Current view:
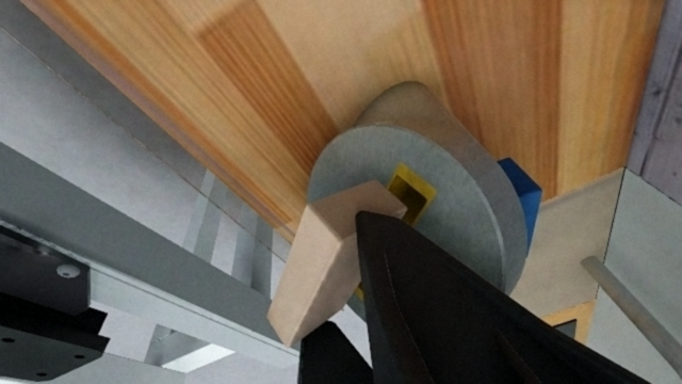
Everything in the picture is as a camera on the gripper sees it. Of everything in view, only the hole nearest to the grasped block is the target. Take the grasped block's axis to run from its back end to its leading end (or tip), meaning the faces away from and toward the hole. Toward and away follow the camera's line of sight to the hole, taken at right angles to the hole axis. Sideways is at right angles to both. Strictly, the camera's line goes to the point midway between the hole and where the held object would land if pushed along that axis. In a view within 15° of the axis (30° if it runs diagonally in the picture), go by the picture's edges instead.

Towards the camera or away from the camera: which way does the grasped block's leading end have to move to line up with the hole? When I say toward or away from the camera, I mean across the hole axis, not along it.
Away
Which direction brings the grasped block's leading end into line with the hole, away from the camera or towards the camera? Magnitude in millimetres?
Away, 5.4 mm
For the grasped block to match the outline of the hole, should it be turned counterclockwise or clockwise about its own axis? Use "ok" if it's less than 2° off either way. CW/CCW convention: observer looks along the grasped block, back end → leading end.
ok
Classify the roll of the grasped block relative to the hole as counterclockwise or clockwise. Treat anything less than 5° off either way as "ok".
ok
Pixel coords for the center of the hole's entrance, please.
[378, 241]
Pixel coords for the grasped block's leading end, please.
[357, 252]
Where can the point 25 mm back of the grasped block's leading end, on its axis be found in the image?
[303, 285]
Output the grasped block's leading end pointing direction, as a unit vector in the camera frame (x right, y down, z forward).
[0.70, -0.25, 0.67]
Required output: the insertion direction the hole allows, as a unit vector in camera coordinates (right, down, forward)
[0.70, -0.25, 0.67]
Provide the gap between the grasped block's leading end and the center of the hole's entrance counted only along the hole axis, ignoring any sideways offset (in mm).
17.3 mm
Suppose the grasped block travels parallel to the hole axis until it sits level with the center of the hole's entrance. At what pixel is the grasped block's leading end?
[386, 235]
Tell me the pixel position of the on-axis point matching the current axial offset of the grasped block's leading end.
[350, 258]
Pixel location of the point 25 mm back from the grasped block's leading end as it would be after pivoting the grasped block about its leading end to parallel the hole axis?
[303, 284]
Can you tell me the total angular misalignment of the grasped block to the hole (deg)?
0°
